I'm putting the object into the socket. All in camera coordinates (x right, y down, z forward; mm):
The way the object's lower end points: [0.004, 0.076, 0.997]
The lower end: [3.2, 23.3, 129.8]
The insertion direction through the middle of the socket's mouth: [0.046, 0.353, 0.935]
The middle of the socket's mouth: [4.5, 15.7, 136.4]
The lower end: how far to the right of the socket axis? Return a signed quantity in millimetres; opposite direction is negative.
-1.2
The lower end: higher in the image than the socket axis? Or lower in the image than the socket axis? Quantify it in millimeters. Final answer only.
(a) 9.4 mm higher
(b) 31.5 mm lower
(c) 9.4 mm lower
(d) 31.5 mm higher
c
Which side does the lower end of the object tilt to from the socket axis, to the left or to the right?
left
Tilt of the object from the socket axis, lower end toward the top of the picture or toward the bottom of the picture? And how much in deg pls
up, 16°
